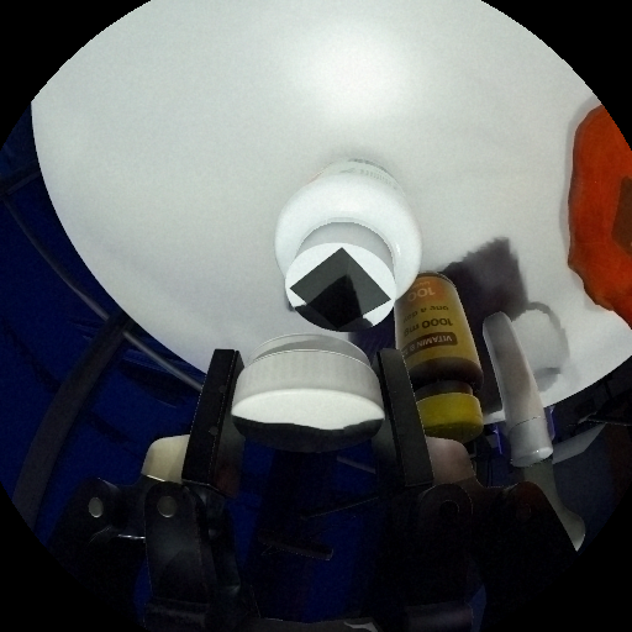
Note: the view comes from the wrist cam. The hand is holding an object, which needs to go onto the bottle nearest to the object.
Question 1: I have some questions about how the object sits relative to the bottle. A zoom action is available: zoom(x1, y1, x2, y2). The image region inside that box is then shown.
zoom(170, 120, 480, 430)
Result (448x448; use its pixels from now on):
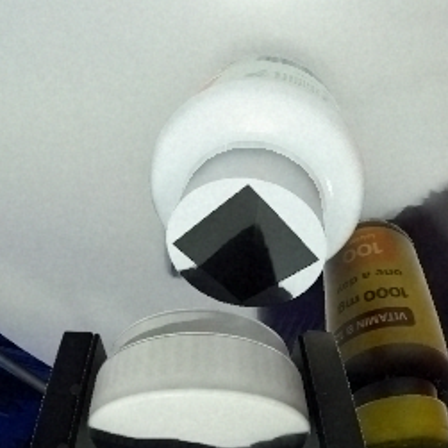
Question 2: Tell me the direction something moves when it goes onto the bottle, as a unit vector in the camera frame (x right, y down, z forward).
[0.19, -0.68, 0.71]
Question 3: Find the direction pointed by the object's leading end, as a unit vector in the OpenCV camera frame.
[-0.01, -0.66, 0.75]
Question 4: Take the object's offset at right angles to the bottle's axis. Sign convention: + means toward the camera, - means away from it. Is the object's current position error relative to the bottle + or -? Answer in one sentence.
The error is -.
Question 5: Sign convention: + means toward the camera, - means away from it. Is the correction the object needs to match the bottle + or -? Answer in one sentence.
The correction is +.
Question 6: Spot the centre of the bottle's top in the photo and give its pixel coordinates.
(244, 251)
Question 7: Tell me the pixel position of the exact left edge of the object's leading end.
(109, 363)
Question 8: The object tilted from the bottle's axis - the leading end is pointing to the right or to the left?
Left
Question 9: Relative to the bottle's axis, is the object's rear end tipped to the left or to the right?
Right
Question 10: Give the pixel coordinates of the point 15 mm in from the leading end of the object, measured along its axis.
(198, 440)
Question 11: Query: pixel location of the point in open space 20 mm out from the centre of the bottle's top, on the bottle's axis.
(229, 330)
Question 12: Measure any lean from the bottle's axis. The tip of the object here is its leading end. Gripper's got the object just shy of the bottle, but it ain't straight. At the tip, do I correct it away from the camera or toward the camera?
Toward
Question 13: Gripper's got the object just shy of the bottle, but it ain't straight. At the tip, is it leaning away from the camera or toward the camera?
Away
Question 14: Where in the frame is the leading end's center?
(199, 371)
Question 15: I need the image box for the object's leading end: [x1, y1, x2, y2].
[110, 308, 289, 413]
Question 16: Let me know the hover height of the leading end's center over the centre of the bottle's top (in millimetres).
17.7 mm
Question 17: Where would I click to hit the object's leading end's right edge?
(285, 376)
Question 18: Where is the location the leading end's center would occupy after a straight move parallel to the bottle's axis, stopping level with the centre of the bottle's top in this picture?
(215, 307)
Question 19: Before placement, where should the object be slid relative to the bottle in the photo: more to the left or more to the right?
It should be slid more to the right.
